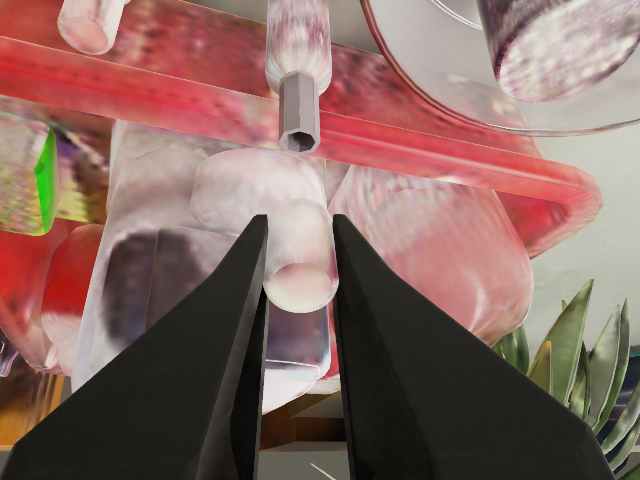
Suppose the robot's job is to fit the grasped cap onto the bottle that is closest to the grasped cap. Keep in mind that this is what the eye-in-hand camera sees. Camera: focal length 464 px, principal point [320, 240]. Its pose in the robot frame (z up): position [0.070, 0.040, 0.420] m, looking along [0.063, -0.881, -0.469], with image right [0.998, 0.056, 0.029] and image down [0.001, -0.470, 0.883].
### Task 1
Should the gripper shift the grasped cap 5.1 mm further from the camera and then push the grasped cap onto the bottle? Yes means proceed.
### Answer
No. Swing the grasped cap's rear end 28° further from the camera, pivoting on its leading end. Then make that move, and push it straight on.

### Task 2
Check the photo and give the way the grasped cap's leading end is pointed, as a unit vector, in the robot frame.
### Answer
[0.02, -0.47, -0.88]

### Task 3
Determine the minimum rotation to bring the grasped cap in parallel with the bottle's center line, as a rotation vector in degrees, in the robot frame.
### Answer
[28, 1, 0]

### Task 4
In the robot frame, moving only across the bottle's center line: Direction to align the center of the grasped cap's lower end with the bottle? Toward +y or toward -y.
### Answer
-y

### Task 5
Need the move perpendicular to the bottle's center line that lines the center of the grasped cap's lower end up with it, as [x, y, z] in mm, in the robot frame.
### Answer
[-0.1, -5.1, 0.0]

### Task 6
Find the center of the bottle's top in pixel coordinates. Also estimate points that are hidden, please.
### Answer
[299, 142]

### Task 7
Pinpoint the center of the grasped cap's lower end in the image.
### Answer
[301, 224]

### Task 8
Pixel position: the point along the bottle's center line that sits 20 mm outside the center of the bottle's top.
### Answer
[300, 197]

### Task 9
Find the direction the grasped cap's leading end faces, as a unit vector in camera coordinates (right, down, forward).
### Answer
[-0.03, -0.56, 0.83]

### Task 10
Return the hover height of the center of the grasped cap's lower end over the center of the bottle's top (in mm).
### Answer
31.9 mm

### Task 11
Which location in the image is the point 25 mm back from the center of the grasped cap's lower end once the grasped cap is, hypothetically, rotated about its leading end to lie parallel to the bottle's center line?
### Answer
[302, 314]
